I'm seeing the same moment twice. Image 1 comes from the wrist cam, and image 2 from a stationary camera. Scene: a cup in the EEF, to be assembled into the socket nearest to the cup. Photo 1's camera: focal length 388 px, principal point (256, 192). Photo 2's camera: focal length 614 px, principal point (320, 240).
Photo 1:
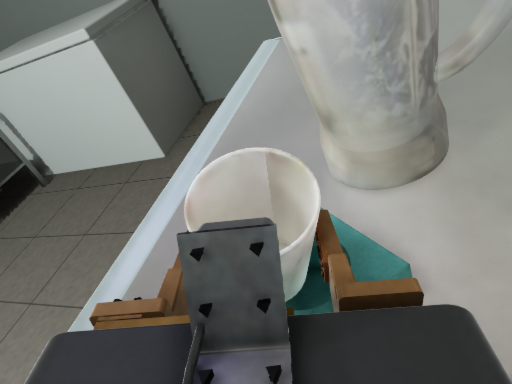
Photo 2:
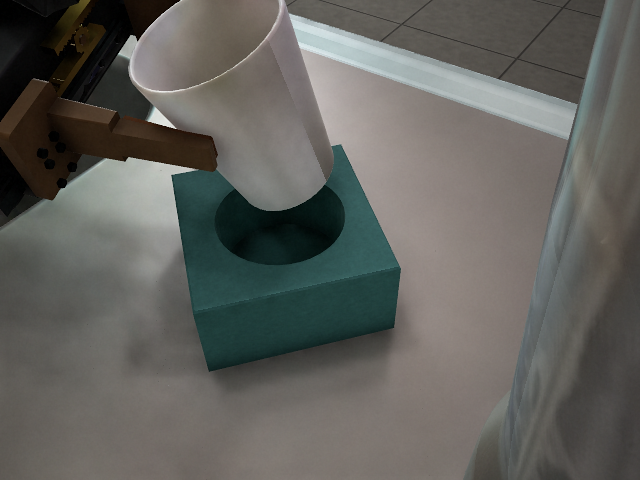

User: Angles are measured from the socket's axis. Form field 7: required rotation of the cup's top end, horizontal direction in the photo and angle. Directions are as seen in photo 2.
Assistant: Right, 20°
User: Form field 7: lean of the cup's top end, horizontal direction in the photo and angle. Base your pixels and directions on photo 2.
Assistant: Left, 20°
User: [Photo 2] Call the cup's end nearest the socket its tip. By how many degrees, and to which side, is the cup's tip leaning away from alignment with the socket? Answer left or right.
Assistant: 20 degrees, right
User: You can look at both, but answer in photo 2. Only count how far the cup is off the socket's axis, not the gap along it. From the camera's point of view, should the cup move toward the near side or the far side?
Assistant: Toward the near side.
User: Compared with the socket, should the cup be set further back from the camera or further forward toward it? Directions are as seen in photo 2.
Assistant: Further forward
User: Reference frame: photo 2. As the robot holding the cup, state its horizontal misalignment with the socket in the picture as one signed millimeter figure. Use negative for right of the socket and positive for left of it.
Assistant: -5.0 mm
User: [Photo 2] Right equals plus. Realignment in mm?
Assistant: -5.0 mm
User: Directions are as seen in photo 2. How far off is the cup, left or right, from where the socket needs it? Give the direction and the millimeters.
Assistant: 5.0 mm right
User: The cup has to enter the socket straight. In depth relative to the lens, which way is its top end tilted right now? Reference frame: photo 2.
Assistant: Toward the lens
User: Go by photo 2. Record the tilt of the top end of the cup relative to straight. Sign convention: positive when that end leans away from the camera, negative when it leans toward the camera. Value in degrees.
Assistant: -5°
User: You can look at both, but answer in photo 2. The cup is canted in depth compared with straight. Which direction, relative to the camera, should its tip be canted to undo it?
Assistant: Toward the camera
